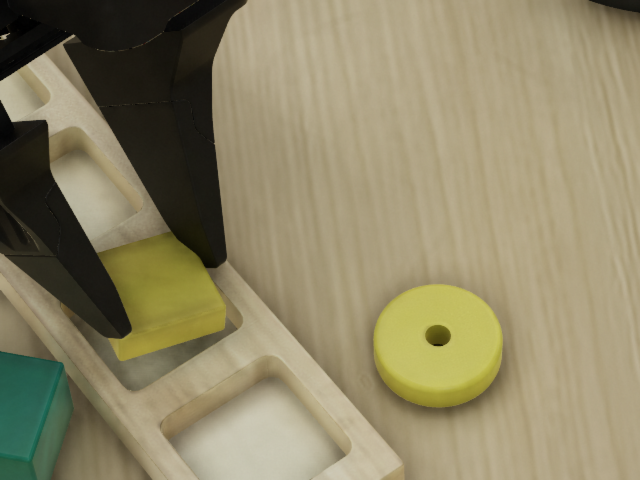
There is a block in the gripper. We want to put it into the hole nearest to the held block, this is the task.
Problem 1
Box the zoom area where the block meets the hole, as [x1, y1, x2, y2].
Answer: [0, 150, 330, 480]
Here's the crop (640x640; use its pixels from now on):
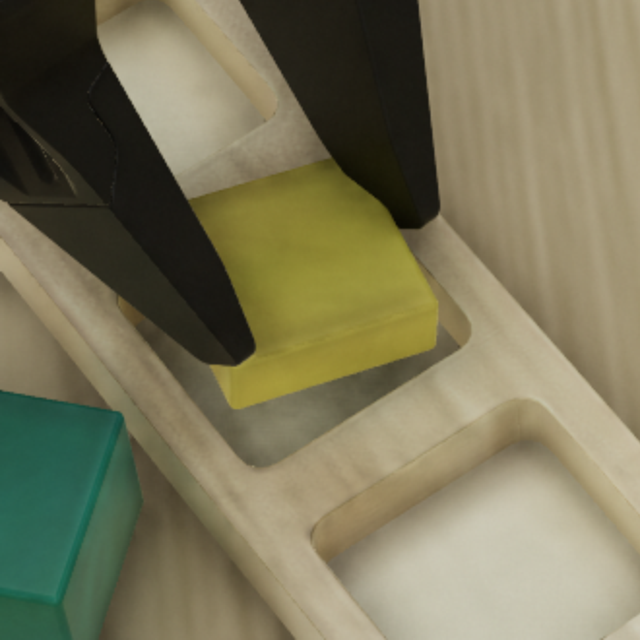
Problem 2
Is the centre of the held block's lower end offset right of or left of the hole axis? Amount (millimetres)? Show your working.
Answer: Bottom at [294, 302], hole at [293, 313]
Gap along the axis ≈ 3.6 mm
Pushed straight in, it lands at [296, 316]
Its miss has a component of 2.9 px right
Scale that way ≈ 6.9 px/mm
Offset = 2.9 / 6.9 = 0.4 mm
=> 0.4 mm right
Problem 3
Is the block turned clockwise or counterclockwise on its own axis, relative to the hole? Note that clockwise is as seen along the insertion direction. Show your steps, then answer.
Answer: Across its bottom, its midline runs from [191, 333] to [395, 271]
Matched to the hole, that would run from [202, 349] to [385, 256]
So it's rolled about 12° clockwise
=> Clockwise
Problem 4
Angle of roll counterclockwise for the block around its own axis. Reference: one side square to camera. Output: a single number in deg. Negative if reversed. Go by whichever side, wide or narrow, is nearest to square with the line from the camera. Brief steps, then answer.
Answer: Across its bottom, its midline runs from [191, 333] to [395, 271]
Square to the camera, that would run from [184, 299] to [404, 305]
So it's rolled about 23° counterclockwise
=> 23
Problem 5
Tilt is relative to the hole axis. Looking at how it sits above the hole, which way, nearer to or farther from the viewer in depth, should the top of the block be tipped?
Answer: Toward the viewer
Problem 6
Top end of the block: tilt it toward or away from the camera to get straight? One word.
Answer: toward
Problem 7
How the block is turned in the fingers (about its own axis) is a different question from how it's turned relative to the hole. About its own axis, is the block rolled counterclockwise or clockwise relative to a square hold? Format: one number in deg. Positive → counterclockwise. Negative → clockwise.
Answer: -22
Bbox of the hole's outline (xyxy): [105, 157, 483, 477]
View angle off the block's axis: 39°
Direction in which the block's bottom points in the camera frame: [-0.07, 0.65, 0.75]
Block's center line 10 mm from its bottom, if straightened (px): [288, 263]
